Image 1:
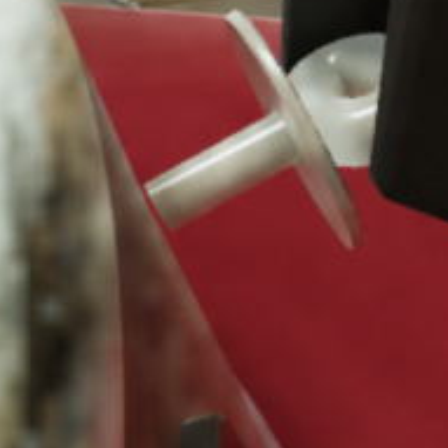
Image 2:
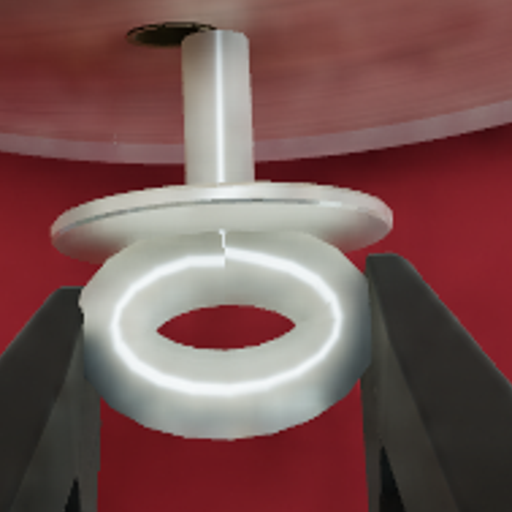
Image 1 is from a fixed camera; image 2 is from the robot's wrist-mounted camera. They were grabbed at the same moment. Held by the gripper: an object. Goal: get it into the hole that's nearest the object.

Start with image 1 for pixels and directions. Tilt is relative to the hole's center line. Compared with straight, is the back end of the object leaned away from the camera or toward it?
Toward the camera
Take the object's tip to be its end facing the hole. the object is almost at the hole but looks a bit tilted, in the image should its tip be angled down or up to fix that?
its tip should be angled up.
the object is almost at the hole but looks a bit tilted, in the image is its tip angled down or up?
its tip is angled down.
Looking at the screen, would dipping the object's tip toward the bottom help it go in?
No
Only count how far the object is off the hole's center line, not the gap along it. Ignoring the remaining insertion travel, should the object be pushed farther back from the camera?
No.
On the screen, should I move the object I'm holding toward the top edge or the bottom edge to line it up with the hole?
bottom
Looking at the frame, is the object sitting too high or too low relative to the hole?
Too high
